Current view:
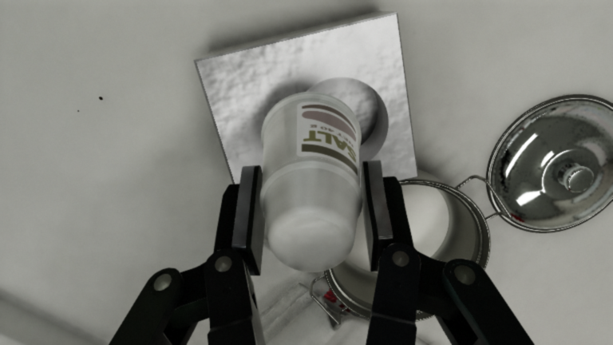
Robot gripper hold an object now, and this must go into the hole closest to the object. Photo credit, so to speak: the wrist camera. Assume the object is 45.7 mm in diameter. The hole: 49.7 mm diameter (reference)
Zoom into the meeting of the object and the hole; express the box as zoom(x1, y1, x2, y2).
zoom(200, 30, 480, 310)
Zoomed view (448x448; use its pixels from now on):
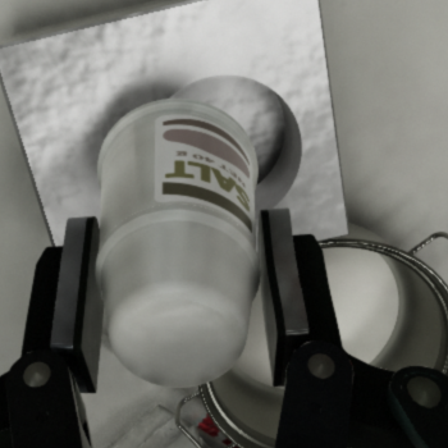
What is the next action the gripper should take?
Tilt the object's rear end 7° right and 12° to the near side, pivoting on its leading end. Move the object 14.7 mm right and 5.1 mm to the far side. Then guide it straight in.
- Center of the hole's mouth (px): (223, 154)
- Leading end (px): (177, 171)
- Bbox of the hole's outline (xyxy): [145, 75, 301, 227]
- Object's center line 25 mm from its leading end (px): (176, 220)
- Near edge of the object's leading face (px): (153, 100)
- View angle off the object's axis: 30°
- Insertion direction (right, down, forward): [-0.04, -0.38, 0.93]
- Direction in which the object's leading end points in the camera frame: [0.02, -0.57, 0.82]
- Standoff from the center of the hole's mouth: 19.8 mm
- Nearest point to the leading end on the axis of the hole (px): (231, 173)
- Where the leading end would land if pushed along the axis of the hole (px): (174, 152)
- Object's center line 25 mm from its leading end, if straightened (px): (182, 200)
